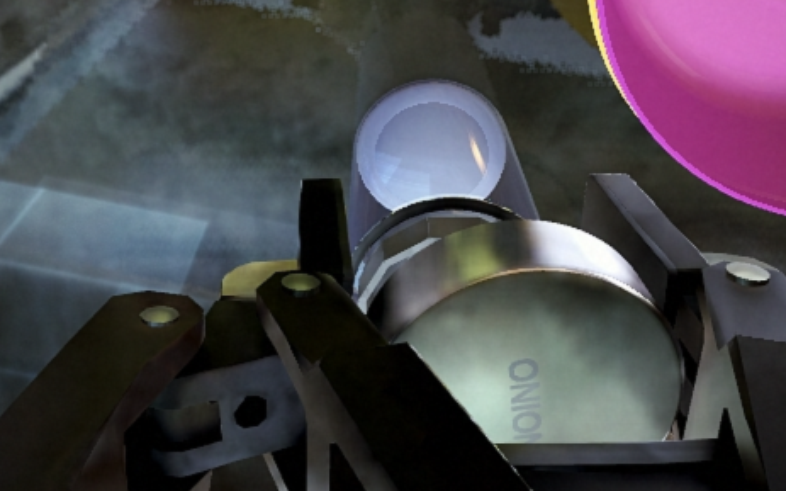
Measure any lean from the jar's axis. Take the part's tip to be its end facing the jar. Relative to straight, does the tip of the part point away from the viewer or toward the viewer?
toward

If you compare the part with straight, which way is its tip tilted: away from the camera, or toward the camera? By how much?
Toward the camera, 3.3 degrees

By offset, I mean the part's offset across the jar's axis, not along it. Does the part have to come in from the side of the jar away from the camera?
No

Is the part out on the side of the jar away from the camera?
No

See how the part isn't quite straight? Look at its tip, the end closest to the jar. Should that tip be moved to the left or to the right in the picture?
Right

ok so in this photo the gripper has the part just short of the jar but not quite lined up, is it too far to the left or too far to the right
too far to the right
